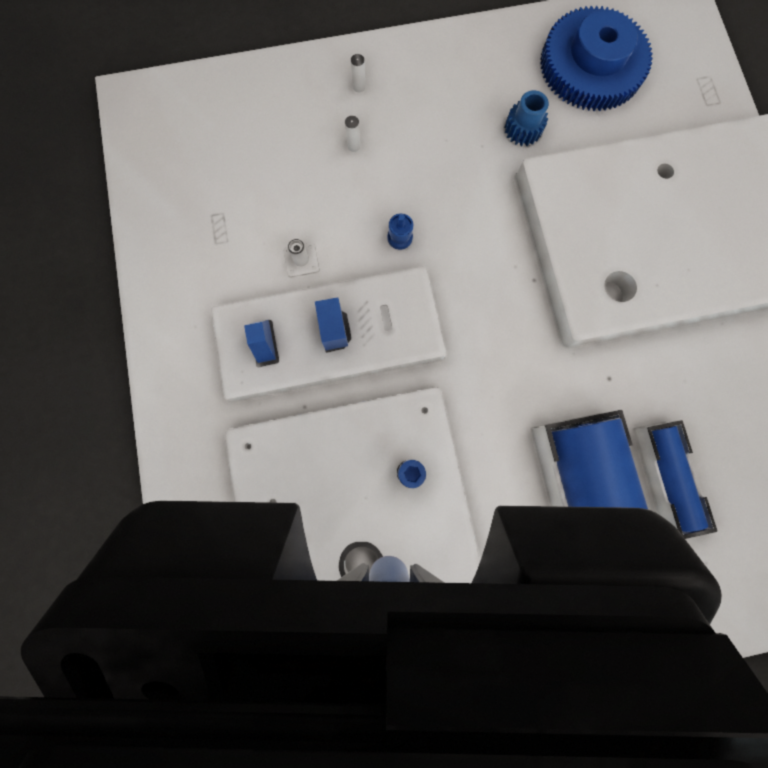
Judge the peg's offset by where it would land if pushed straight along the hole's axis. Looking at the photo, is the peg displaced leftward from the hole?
No
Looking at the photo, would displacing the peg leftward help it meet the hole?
Yes
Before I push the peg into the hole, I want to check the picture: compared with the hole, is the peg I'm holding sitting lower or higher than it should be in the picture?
higher
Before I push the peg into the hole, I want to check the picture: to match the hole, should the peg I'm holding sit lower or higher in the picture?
lower
